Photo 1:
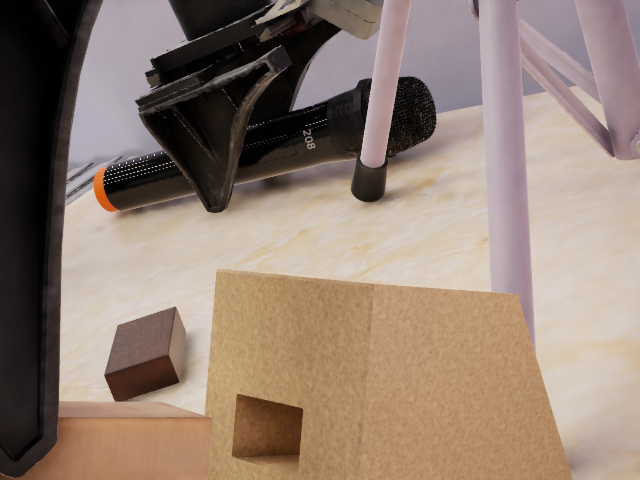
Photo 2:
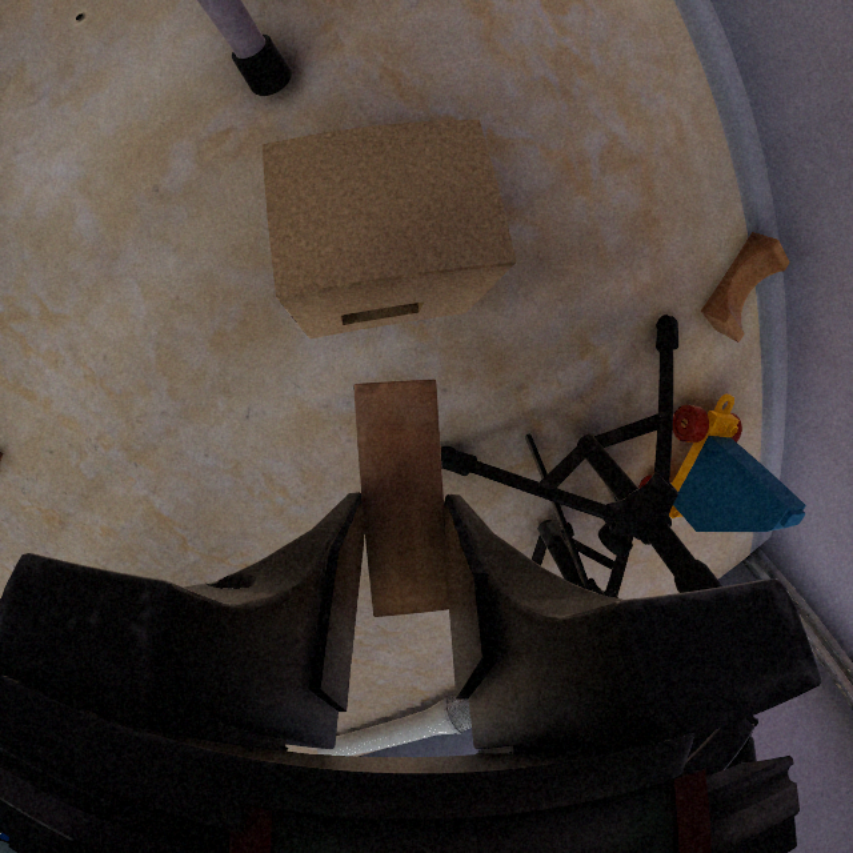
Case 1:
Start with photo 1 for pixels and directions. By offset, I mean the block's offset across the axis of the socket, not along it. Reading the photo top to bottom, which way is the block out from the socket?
Toward the bottom
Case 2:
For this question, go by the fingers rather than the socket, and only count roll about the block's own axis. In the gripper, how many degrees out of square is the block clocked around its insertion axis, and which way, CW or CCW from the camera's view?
6° CW
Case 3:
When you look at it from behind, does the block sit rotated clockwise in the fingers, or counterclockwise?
clockwise
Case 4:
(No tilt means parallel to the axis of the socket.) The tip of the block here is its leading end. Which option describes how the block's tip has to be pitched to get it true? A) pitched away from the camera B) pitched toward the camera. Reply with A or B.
A
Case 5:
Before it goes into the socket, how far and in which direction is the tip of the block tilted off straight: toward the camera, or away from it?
7° toward the camera
